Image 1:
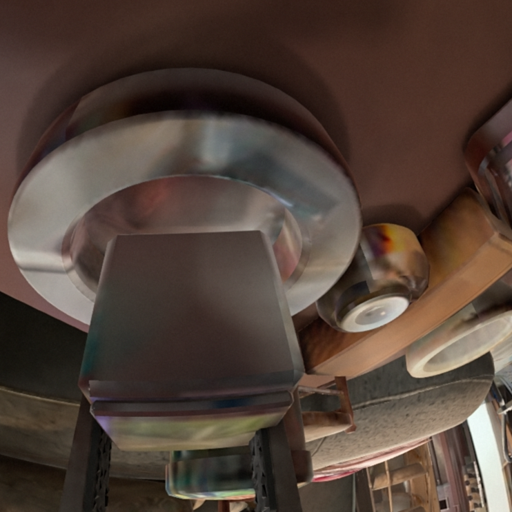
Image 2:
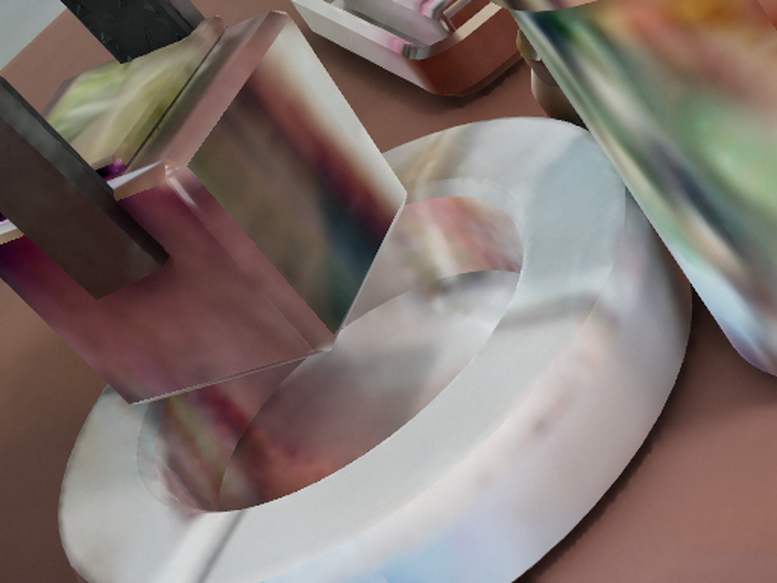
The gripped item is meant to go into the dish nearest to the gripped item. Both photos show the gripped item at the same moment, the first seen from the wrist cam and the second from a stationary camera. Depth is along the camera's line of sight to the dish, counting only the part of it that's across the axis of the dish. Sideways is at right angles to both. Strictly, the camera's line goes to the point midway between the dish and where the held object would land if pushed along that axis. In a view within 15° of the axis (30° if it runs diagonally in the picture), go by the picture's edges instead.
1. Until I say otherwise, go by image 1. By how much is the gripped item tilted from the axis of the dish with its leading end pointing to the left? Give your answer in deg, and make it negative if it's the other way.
1
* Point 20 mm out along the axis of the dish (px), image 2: (279, 277)
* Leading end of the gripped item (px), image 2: (273, 310)
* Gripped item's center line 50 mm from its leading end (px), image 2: (145, 150)
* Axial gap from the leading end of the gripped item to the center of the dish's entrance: 11.6 mm

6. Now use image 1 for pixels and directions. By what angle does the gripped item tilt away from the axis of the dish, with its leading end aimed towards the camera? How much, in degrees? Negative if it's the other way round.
-2

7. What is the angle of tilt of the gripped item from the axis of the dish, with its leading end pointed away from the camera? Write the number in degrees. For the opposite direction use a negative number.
2
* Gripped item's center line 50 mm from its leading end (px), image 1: (193, 401)
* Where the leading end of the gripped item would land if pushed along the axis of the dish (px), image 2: (301, 345)
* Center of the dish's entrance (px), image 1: (186, 269)
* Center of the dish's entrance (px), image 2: (327, 338)
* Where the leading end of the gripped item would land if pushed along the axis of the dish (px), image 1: (185, 258)
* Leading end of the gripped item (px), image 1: (186, 281)
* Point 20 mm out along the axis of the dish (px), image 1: (187, 309)

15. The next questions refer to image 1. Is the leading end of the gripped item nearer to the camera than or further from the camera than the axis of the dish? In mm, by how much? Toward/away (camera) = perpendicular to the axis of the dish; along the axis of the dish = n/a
Nearer, 8.1 mm

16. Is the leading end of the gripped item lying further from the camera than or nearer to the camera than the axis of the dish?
Nearer
